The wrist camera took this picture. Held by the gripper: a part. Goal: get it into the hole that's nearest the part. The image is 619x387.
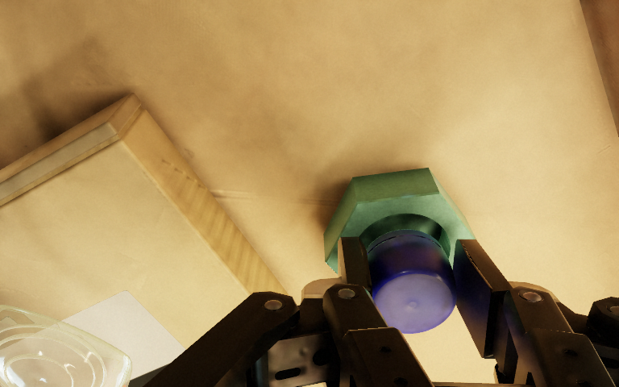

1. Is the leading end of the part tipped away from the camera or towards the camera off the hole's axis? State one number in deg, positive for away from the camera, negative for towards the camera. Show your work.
If it were straight, the part would be seen about 40° from end-on
It's seen about 39° from end-on
Its back end leans 40 - 39 = 1° towards the camera, so its leading end points away from the camera
=> 1

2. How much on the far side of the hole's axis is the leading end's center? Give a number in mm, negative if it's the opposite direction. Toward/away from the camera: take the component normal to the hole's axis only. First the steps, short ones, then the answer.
Leading end at (402, 262), hole at (401, 254)
Gap along the axis ≈ 1.8 mm
Pushed straight in, it lands at (401, 258)
Its miss has a component of 4.8 px away from the camera
Scale that way ≈ 2.16 px/mm
Offset = 4.8 / 2.16 = 2.2 mm
=> 2.2
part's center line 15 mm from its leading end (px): (409, 290)
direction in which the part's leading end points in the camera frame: [0.01, -0.51, 0.86]
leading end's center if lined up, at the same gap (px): (402, 257)
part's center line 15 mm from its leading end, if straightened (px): (410, 290)
